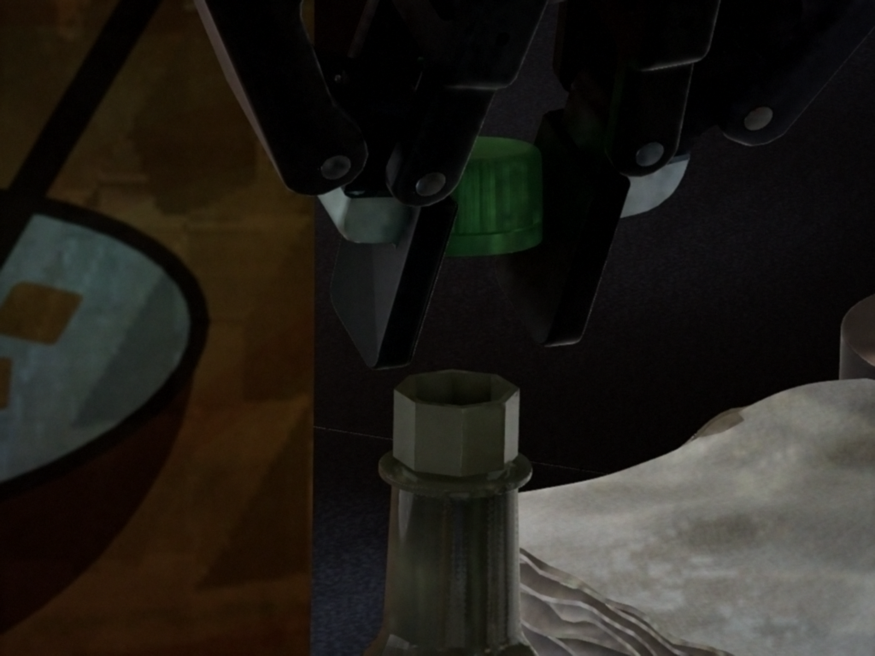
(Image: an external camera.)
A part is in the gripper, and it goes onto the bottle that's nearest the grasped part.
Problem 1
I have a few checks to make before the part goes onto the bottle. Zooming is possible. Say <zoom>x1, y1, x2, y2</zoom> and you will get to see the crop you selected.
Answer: <zoom>330, 90, 670, 430</zoom>
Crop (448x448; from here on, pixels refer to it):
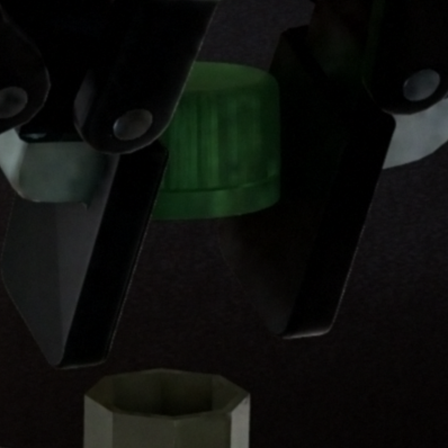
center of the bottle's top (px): (167,393)
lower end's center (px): (177,199)
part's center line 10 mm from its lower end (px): (176,121)
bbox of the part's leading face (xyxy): [74, 179, 279, 219]
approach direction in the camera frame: [-0.02, 0.96, 0.29]
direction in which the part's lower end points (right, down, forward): [0.01, 0.97, 0.22]
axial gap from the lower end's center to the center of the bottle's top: 25.8 mm
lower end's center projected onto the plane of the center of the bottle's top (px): (172,392)

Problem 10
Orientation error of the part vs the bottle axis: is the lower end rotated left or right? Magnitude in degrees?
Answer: right, 1.8°

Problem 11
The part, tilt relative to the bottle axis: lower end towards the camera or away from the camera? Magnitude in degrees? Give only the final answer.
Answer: towards, 4.2°

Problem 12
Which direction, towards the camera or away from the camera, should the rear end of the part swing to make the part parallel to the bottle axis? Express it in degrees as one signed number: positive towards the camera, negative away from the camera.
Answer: 4.2

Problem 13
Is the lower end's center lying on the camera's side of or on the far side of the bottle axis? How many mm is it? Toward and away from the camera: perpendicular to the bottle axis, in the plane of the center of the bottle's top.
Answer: far side, 0.6 mm
